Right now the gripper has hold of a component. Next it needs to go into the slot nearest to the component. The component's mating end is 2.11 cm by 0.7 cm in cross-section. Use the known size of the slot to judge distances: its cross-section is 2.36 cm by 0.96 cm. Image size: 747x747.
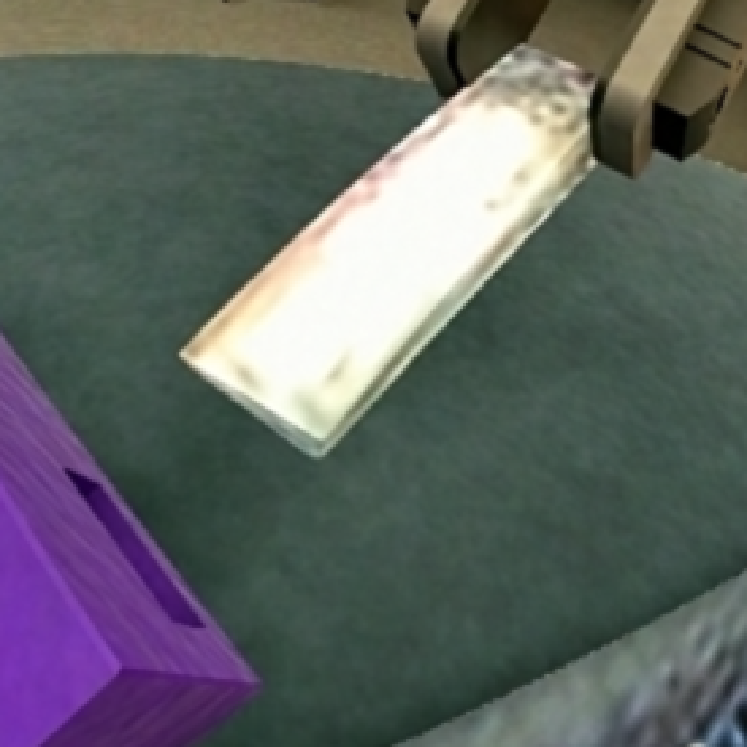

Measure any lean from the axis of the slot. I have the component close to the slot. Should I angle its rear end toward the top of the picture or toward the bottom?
Bottom
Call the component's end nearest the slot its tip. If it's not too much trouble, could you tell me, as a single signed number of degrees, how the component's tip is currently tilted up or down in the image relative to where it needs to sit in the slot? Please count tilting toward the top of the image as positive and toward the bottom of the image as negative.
-5°
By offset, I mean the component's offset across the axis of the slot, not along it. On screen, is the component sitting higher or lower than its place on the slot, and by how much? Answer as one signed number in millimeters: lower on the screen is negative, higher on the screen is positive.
+2 mm
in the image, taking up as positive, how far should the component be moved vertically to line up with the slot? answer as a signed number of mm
-2 mm
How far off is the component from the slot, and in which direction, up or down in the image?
2 mm up
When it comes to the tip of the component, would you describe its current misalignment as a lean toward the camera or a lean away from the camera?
Toward
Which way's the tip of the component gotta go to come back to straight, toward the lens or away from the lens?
Away
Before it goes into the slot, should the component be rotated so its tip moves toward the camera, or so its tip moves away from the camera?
It should be rotated so its tip moves away from the camera.
